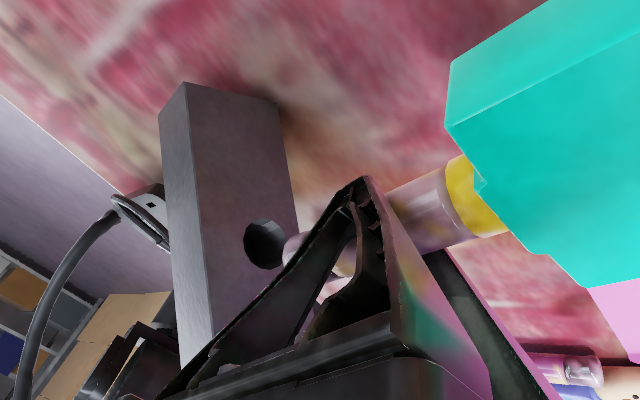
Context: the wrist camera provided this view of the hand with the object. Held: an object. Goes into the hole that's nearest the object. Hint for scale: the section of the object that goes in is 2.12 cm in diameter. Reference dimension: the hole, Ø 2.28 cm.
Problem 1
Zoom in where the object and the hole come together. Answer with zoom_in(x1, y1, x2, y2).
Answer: zoom_in(200, 40, 540, 380)
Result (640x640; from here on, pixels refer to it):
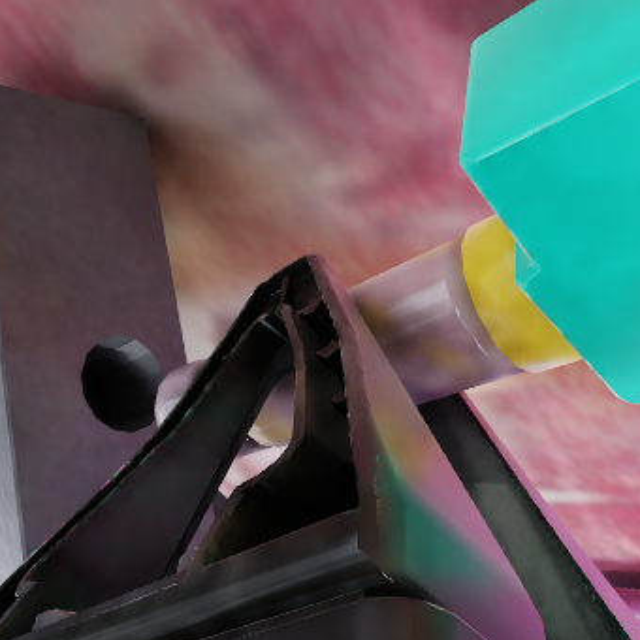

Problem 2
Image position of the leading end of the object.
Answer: [193, 419]

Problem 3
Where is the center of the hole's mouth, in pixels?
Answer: [124, 383]

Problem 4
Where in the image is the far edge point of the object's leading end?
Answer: [227, 405]

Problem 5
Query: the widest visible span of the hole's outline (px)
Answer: 99 px

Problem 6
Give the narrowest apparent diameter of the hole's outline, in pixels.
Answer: 81 px

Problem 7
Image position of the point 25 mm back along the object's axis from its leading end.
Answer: [283, 384]

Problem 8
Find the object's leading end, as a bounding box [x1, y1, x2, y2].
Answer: [150, 369, 232, 471]

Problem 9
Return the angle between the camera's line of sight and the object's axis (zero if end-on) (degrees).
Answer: 42.1°

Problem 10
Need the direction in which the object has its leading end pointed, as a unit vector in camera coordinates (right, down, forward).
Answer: [-0.66, 0.35, 0.66]

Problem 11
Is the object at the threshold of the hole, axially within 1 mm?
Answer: no

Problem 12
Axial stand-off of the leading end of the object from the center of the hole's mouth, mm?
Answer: 25.9 mm

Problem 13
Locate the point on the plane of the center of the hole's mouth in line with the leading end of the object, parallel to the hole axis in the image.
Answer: [122, 440]

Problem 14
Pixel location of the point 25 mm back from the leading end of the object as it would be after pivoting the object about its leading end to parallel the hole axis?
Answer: [281, 392]

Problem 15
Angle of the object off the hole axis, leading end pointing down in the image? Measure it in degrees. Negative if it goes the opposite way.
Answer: 3.0

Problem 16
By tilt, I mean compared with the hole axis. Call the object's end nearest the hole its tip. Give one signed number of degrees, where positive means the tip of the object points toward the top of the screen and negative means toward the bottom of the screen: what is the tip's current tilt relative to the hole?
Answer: -3.0

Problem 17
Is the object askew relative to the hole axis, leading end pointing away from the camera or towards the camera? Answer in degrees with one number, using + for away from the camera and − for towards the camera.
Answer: -2.8

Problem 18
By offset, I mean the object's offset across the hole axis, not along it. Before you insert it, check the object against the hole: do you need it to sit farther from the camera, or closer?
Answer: Farther

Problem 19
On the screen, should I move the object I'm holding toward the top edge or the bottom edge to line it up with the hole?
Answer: top

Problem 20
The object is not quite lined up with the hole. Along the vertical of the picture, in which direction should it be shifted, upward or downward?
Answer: Upward
